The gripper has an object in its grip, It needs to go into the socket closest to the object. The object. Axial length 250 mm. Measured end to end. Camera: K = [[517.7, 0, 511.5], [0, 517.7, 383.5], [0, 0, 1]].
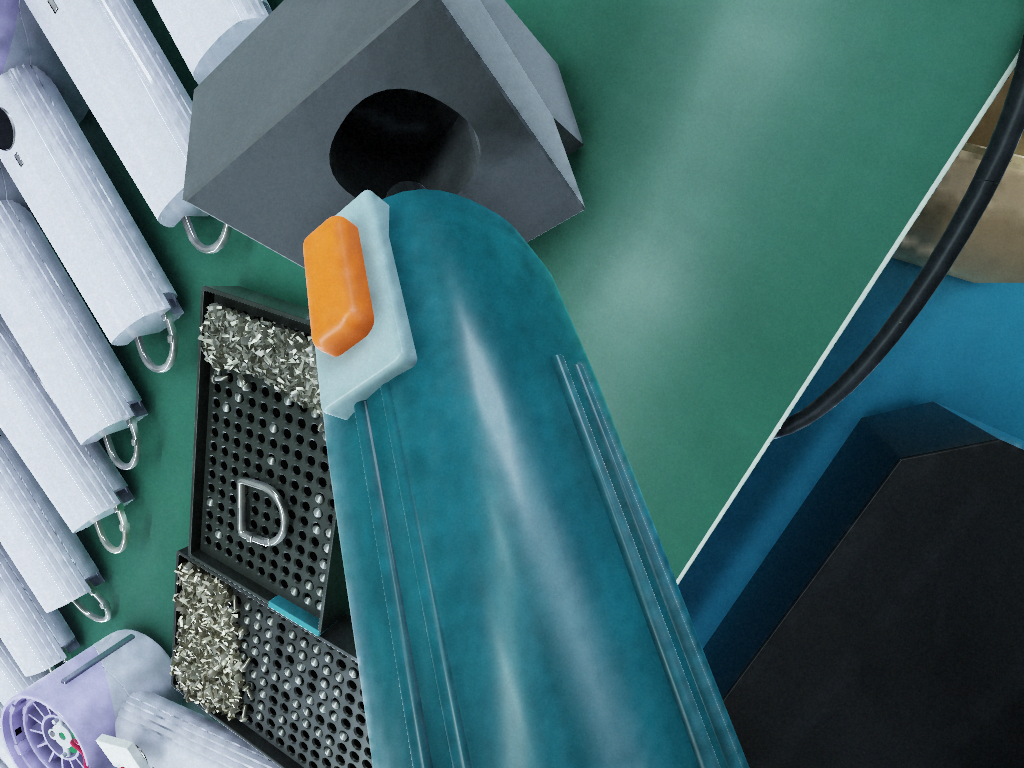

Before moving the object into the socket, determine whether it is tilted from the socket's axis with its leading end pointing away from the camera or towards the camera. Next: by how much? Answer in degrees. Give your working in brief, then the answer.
Leading end at (407,199)
50 mm back along its center line: (462,404)
If it were straight, that would be at (442,423)
The difference has a component of 13.2 px towards the camera
At about 2.54 px/mm, that's 13.2 / 2.54 = 5.2 mm
Its tail end leans asin(5.2 / 50) = 6° that way, so its leading end points away from the camera
Answer: 6 deg away
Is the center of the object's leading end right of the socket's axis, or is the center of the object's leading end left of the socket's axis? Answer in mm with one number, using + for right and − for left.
-1.1
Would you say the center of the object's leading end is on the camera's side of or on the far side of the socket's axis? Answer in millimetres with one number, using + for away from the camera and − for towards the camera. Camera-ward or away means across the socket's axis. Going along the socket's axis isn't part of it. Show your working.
Leading end at (407,199), socket at (406,160)
Gap along the axis ≈ 2.6 mm
Pushed straight in, it lands at (406,189)
Its miss has a component of 29.5 px away from the camera
Scale that way ≈ 4.1 px/mm
Offset = 29.5 / 4.1 = 7.2 mm
Answer: 7.2
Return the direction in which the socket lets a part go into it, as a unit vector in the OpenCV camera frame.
[-0.20, -0.88, 0.43]
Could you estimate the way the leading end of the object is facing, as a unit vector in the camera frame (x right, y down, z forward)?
[-0.27, -0.82, 0.51]
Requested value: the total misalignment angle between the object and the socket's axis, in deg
7
